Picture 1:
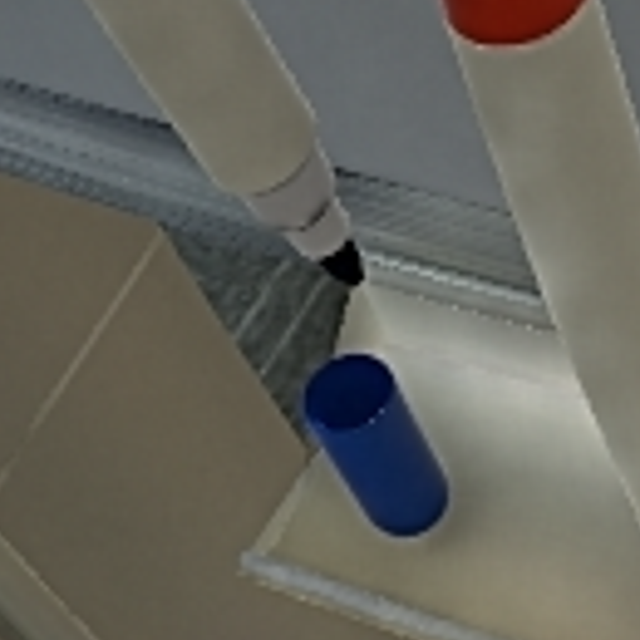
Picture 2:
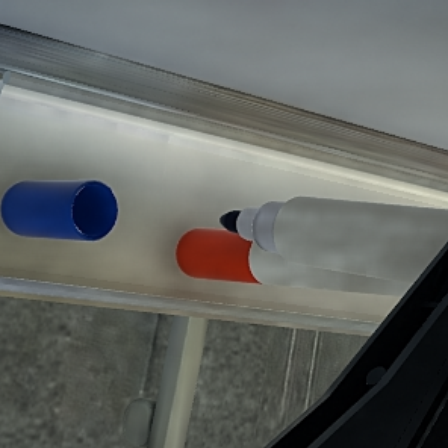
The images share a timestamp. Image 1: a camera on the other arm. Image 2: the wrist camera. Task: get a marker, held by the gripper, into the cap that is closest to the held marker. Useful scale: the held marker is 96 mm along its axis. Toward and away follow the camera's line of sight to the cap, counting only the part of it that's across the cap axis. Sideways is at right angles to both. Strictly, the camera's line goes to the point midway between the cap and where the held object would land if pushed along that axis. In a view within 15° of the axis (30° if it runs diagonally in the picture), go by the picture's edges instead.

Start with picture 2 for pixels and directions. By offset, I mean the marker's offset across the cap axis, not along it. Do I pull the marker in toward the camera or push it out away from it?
Pull it in toward the camera, 9.9 mm.

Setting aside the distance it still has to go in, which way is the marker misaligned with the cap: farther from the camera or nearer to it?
Farther

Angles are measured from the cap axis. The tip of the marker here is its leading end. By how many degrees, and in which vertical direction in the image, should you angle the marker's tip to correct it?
2.1° down

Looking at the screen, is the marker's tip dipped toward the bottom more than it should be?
No

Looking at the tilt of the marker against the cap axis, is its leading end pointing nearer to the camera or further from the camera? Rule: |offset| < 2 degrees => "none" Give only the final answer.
Further

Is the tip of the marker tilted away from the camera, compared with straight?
Yes
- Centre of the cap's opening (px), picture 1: (347, 393)
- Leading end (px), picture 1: (356, 281)
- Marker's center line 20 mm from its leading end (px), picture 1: (264, 148)
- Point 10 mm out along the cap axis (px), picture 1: (315, 339)
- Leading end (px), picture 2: (222, 220)
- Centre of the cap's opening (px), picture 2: (94, 210)
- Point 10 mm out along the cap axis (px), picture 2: (129, 213)
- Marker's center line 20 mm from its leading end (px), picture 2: (297, 229)
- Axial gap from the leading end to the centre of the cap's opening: 0.0227 m
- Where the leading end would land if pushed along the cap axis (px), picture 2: (138, 214)
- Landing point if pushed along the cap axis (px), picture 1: (428, 411)

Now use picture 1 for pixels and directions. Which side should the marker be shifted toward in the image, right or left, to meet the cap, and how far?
Left, 6.5 mm
